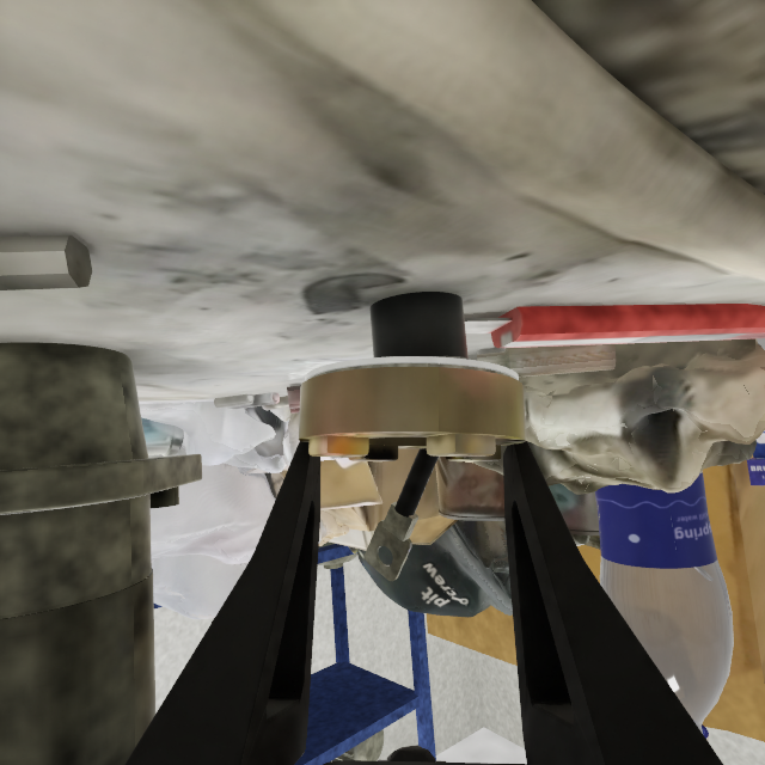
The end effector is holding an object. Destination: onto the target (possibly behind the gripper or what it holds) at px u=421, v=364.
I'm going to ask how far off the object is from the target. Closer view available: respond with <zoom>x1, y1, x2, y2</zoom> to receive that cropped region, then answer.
<zoom>290, 310, 680, 700</zoom>
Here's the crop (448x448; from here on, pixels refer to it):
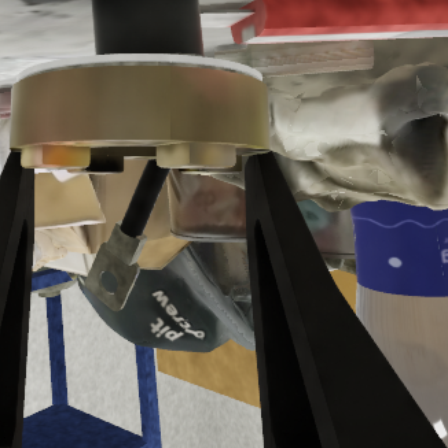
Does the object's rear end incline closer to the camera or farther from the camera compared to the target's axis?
closer
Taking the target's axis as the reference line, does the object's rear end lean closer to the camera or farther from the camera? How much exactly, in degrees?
closer, 5 deg
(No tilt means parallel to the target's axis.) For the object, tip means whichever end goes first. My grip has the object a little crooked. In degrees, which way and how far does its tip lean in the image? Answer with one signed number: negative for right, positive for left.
-5°
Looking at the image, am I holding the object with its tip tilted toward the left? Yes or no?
No
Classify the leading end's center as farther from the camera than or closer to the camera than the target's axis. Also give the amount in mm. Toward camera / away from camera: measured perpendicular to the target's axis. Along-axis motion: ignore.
Can't tell exactly from this view: probably between 20 mm closer and 10 mm closer. I'd look again from closer, or from another side.
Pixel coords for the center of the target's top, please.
(150, 63)
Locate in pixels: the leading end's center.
(138, 82)
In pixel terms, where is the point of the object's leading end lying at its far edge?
(140, 101)
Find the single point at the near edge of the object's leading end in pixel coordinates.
(134, 53)
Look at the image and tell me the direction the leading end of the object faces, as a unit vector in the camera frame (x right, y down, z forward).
[0.01, -0.98, 0.19]
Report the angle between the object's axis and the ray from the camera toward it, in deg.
79 deg
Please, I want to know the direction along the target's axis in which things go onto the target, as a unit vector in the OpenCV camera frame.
[-0.08, -0.99, 0.11]
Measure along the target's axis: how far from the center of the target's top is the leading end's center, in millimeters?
6 mm
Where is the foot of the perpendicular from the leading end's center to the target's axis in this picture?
(152, 87)
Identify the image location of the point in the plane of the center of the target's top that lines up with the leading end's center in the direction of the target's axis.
(135, 55)
